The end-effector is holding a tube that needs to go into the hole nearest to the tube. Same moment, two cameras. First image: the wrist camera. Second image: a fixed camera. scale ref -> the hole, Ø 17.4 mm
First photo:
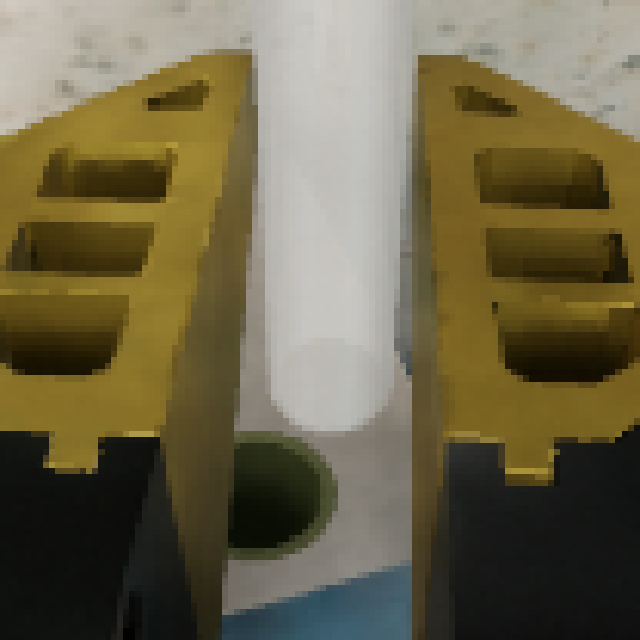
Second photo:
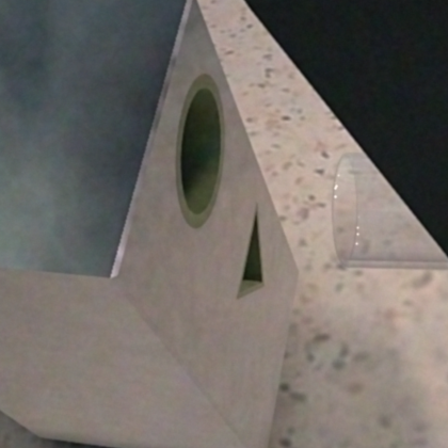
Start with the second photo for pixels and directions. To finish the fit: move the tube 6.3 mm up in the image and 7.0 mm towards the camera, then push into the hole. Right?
Not yet. That move goes the wrong way. Tilt the tube's rear end 4° down in the image and 4° away from the camera, pivoting on its leading end. Shift the tube 6.3 mm up in the image and 7.0 mm away from the camera. Then push it straight in.

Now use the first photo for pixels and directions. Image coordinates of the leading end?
(330, 383)

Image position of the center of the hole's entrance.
(255, 494)

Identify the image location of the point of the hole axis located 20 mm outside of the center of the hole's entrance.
(250, 392)

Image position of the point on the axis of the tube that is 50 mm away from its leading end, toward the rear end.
(333, 68)

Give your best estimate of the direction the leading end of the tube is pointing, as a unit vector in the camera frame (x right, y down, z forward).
[0.00, 0.65, 0.76]

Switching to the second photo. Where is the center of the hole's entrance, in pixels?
(201, 151)

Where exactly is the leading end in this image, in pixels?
(344, 210)

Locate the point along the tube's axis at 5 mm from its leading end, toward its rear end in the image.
(384, 210)

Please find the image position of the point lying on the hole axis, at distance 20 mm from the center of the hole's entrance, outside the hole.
(345, 161)

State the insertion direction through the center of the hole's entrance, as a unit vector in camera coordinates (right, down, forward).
[-0.98, -0.07, 0.21]

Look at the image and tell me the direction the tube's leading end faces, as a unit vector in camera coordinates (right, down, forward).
[-0.96, 0.00, 0.27]

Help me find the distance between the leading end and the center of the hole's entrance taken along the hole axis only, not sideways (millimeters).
21.6 mm

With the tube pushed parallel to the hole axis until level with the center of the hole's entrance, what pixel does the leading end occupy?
(181, 197)

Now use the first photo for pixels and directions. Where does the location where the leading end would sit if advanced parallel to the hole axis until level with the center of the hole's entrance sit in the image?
(328, 494)

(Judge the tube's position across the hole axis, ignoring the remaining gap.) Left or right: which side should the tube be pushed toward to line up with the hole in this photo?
left
